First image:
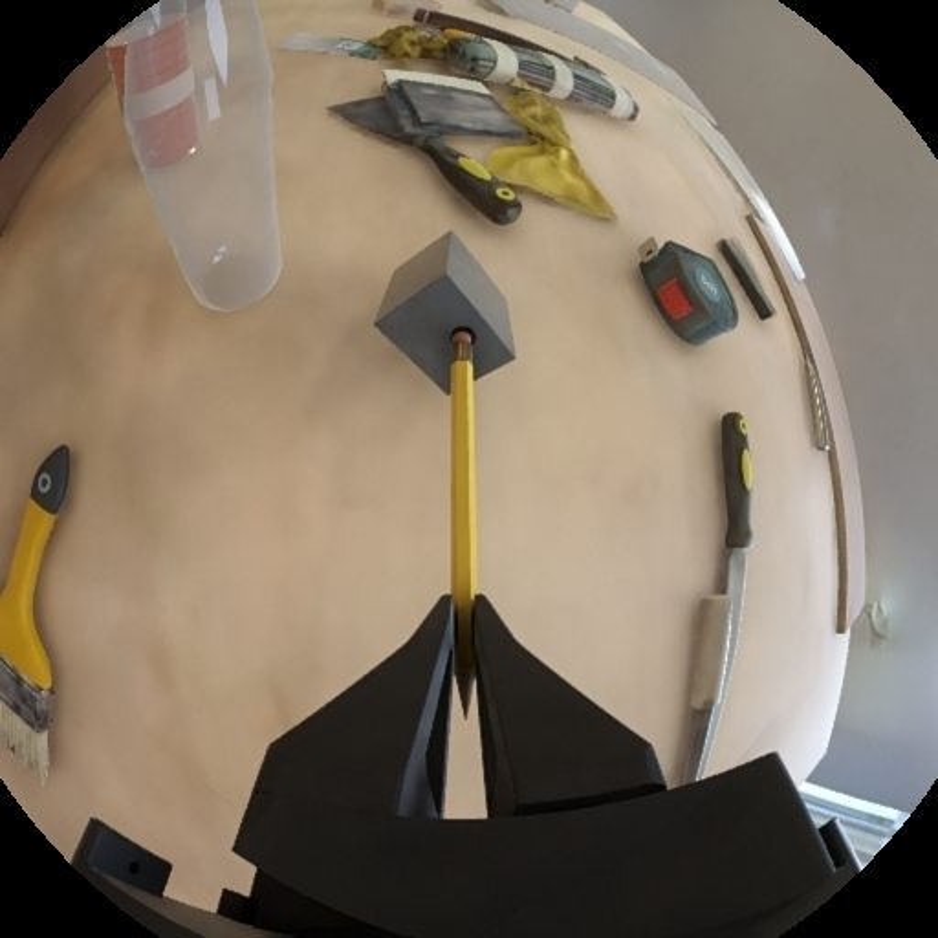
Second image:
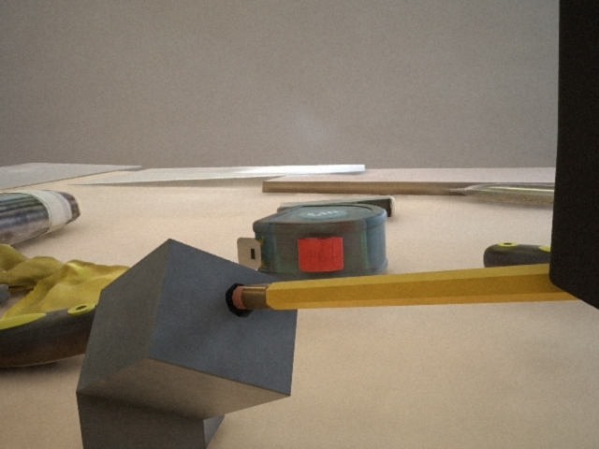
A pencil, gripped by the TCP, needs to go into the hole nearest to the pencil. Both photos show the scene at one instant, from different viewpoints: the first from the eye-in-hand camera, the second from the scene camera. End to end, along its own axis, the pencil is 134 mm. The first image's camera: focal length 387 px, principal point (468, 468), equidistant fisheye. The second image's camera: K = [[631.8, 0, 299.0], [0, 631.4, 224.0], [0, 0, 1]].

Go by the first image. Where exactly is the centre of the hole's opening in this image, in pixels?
(462, 337)
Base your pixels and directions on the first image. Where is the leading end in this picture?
(461, 337)
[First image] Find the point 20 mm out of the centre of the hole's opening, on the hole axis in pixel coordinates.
(462, 367)
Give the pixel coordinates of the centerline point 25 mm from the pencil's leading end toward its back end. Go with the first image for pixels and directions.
(462, 390)
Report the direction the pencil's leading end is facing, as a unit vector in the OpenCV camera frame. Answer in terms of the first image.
[-0.01, -0.94, 0.34]
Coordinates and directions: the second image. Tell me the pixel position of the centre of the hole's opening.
(240, 300)
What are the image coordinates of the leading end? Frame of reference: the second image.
(240, 297)
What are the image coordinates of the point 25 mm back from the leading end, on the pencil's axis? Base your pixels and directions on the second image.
(302, 294)
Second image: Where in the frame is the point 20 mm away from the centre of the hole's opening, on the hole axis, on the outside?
(278, 281)
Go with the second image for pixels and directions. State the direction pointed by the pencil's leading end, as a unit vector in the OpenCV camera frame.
[-0.75, 0.11, 0.65]
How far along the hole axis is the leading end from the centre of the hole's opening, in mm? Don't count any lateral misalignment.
1 mm
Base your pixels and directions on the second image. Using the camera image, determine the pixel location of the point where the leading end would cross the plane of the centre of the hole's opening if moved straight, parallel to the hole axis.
(238, 298)
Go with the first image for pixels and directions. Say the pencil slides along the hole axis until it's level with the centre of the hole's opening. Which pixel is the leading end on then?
(461, 335)
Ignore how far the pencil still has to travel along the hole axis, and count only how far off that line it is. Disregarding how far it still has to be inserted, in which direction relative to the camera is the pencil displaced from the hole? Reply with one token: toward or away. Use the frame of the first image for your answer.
toward
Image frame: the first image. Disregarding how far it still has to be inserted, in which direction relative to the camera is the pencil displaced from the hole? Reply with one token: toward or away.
toward
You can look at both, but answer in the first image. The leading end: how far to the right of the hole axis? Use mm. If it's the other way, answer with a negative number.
0
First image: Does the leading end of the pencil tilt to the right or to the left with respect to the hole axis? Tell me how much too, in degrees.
1° left
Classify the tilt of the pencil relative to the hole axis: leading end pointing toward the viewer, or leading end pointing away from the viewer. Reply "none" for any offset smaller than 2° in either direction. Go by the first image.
Toward
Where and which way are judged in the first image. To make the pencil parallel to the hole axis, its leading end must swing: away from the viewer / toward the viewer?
Away
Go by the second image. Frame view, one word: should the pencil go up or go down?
down
